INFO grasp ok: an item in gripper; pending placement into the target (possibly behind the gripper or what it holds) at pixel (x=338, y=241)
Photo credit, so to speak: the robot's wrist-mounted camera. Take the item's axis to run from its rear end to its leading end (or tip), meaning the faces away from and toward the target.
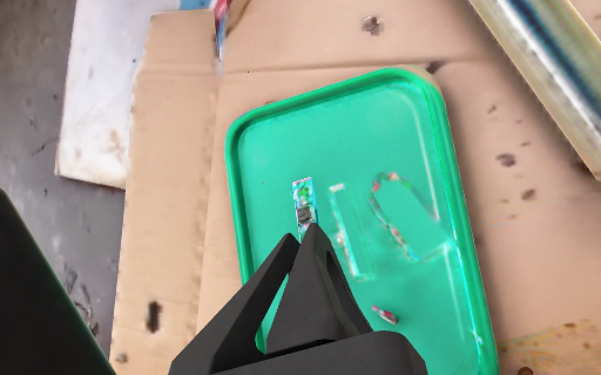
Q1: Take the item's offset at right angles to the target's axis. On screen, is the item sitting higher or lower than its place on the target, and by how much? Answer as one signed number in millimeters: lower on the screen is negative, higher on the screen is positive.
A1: +8.6 mm

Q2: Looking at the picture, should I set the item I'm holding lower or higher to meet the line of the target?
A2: lower

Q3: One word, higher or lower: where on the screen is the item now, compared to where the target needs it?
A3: higher

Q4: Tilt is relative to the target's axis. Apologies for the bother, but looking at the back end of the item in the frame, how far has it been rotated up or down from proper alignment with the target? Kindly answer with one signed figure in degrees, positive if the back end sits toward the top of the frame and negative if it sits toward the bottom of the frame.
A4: +17°

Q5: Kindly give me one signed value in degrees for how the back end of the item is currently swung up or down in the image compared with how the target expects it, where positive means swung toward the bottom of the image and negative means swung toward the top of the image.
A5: -17°
